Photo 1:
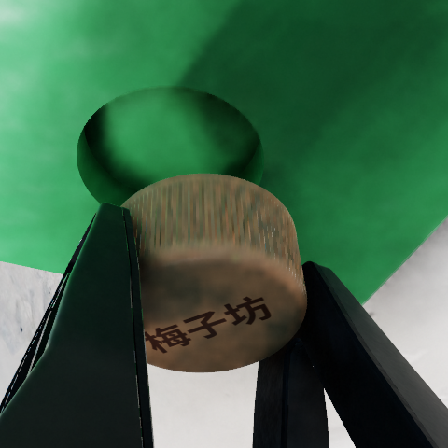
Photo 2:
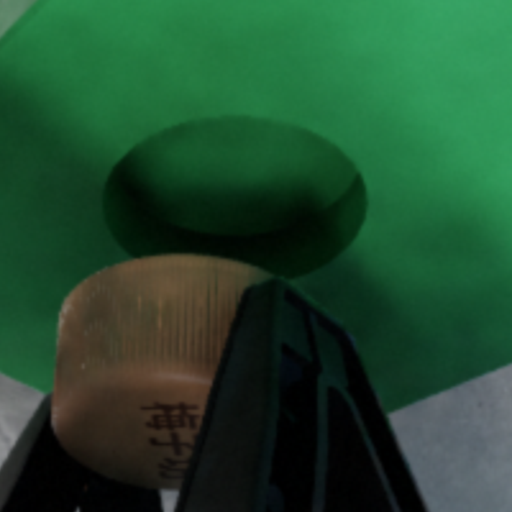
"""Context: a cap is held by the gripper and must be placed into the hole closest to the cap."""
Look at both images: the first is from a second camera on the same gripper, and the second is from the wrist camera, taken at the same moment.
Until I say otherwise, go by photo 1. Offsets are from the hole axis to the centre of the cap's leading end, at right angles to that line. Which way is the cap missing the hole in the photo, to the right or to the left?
It's missing it to the right.

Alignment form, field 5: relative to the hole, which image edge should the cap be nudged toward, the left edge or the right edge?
Left edge

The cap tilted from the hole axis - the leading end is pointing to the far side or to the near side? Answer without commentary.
Far side

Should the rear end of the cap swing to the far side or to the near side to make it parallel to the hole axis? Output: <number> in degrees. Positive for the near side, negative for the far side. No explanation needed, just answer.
-2

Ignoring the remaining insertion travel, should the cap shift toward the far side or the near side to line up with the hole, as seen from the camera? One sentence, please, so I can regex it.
It should shift toward the near side.

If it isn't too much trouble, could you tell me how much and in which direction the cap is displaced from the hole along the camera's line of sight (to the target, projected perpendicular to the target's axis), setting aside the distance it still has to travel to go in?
3.2 mm away from the camera
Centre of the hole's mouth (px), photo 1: x=171, y=166
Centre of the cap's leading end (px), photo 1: x=202, y=245
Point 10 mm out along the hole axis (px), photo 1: x=169, y=206
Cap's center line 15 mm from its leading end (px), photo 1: x=204, y=321
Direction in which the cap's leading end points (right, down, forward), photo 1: [-0.05, -0.71, 0.70]
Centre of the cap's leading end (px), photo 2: x=184, y=328
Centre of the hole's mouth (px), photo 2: x=232, y=210
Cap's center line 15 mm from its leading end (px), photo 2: x=181, y=440
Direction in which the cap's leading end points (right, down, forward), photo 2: [0.08, -0.86, 0.51]
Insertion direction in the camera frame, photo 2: [0.10, -0.84, 0.53]
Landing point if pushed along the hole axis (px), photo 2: x=190, y=228
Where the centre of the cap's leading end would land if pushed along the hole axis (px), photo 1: x=201, y=181

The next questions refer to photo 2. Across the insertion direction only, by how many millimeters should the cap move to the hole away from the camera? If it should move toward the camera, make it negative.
-3.6 mm

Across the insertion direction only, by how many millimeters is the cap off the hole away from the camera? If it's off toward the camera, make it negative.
+3.6 mm
